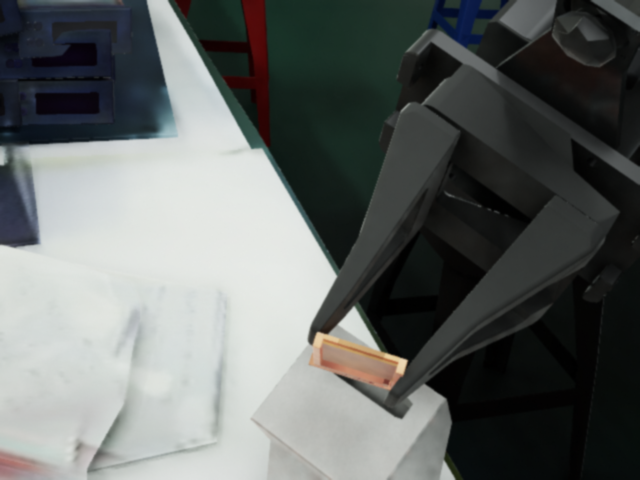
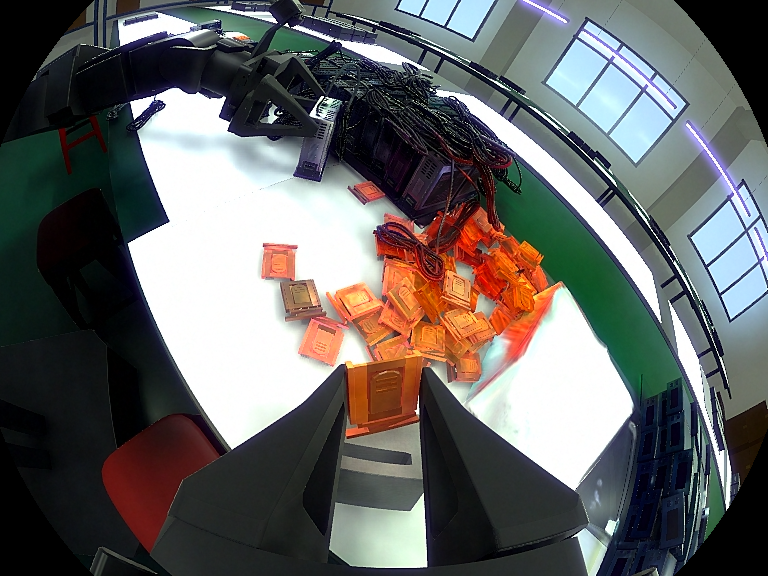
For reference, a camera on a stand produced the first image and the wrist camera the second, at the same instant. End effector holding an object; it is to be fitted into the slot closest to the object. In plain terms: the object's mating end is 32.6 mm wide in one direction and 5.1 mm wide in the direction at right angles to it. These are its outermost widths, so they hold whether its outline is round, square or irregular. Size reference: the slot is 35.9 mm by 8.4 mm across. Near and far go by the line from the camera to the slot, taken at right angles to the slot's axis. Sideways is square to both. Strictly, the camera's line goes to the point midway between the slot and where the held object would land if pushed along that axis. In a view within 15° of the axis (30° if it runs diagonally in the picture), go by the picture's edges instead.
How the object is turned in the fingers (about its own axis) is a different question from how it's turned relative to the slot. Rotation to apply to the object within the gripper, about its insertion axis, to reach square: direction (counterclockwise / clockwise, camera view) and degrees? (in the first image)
clockwise, 21.3°
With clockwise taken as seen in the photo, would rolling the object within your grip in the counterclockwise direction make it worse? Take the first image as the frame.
Yes
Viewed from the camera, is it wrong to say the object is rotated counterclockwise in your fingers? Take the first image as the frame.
No
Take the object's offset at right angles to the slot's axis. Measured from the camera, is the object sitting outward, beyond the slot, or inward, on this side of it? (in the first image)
Inward
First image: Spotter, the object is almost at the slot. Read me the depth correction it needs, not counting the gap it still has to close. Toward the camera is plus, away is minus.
-1 mm
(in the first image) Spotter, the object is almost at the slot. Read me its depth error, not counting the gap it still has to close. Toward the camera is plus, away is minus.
+1 mm
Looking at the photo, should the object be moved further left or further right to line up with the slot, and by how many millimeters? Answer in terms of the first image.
Further right, 2 mm
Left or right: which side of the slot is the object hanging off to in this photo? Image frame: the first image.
left
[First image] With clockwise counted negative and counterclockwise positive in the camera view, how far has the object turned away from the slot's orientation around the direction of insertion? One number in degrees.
+19.7°
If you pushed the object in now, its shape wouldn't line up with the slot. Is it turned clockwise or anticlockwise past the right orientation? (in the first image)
It's turned anticlockwise past it.
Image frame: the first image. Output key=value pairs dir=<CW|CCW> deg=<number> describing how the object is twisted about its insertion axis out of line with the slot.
dir=CCW deg=19.7
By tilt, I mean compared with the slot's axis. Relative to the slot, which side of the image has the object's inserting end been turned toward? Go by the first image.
Left
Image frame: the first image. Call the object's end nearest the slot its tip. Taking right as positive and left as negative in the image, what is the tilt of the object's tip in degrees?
-6.2°
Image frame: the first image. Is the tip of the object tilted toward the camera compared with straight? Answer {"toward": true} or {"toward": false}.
{"toward": false}
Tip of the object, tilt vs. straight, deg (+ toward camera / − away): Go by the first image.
-11.3°
